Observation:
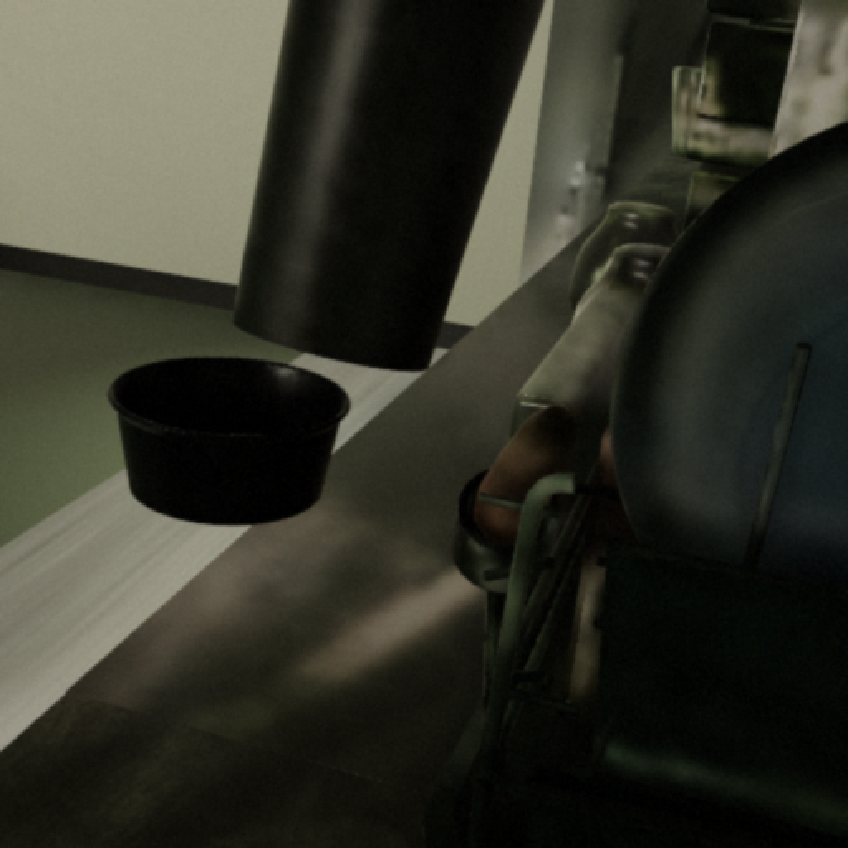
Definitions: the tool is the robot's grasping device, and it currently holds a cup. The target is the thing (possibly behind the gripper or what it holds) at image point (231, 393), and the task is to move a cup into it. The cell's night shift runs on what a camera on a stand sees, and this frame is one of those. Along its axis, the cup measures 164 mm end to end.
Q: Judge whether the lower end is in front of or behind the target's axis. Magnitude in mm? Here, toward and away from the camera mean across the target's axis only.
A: in front, 5.0 mm
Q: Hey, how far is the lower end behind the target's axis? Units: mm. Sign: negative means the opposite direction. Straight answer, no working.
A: -5.0
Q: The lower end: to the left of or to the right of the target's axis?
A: right
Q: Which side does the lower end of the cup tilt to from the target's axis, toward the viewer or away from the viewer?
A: toward
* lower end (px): (331, 344)
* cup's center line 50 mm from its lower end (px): (363, 204)
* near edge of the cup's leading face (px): (337, 361)
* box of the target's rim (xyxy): [113, 358, 345, 435]
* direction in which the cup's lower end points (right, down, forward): [-0.24, 0.95, 0.18]
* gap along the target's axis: 22.2 mm
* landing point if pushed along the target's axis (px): (327, 403)
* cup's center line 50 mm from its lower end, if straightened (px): (340, 202)
